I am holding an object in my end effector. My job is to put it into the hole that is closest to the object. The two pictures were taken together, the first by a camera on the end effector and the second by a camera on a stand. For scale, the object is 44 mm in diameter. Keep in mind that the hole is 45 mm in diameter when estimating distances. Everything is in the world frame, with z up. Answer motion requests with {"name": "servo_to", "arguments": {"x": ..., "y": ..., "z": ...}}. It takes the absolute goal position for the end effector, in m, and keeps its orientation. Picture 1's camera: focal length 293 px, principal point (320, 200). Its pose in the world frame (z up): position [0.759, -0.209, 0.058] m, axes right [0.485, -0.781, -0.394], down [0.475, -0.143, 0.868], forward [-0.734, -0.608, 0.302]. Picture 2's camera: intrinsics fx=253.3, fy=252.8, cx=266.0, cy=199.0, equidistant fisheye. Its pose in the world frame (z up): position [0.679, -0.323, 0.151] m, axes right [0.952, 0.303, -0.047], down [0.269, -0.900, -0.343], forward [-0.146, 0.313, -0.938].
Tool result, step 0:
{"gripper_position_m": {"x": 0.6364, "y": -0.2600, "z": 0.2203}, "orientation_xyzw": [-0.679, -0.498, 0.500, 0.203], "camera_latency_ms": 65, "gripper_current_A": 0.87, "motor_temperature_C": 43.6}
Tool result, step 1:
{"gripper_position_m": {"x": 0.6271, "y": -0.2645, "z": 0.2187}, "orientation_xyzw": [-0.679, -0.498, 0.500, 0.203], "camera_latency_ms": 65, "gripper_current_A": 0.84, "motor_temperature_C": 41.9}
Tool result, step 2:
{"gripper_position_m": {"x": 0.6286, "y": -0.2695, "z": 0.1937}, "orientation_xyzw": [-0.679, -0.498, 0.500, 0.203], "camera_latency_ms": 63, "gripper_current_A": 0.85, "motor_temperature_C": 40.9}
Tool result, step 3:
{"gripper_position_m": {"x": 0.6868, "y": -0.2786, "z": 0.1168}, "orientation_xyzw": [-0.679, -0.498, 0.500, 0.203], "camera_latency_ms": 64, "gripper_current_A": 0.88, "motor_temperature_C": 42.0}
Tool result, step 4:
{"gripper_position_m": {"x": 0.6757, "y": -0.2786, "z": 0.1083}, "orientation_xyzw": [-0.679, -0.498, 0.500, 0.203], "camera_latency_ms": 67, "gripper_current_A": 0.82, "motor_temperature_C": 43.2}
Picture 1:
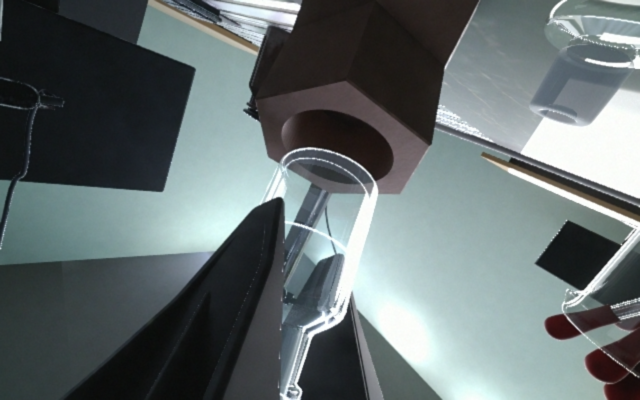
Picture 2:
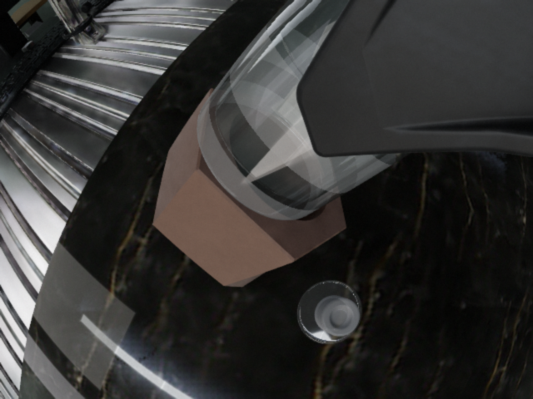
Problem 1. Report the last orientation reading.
[-0.679, -0.498, 0.500, 0.203]
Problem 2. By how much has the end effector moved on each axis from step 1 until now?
{"x": 0.0486, "y": -0.0141, "z": -0.1104}
